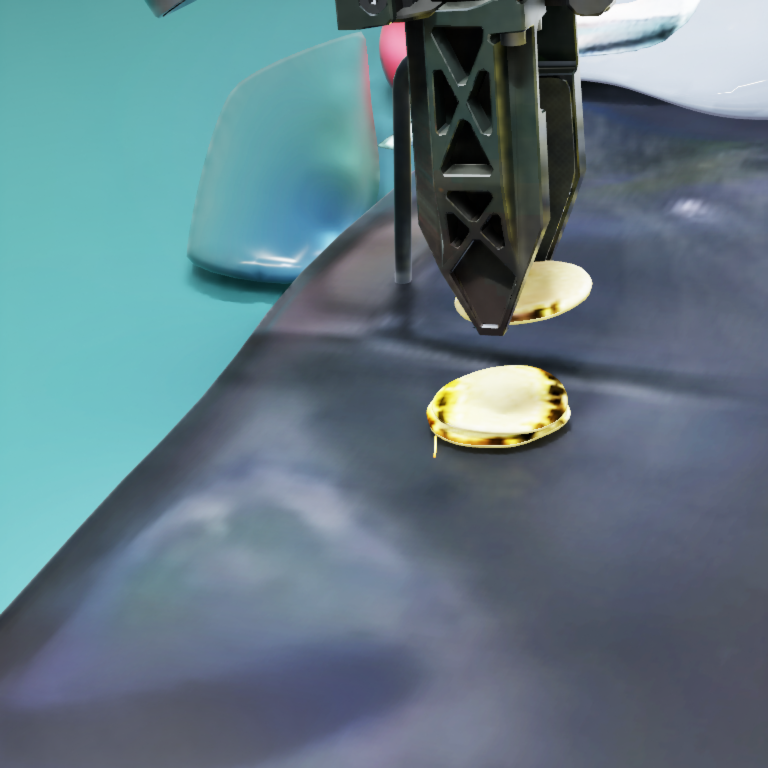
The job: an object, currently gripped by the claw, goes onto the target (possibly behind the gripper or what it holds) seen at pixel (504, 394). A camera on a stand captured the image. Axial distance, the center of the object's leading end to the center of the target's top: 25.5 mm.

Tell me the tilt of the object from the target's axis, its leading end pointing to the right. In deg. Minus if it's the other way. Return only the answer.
+7
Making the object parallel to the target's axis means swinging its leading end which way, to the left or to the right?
left
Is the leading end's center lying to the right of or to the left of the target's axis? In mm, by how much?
right, 6.0 mm
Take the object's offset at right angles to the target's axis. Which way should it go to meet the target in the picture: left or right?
Left
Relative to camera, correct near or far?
Far
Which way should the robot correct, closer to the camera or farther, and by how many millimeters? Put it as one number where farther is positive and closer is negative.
+1.3 mm
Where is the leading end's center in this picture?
(524, 299)
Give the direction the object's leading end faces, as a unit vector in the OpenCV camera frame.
[0.19, 0.89, 0.41]
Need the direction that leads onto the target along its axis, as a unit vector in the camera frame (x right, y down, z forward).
[0.07, 0.90, 0.44]
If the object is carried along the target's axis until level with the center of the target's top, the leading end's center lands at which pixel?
(529, 395)
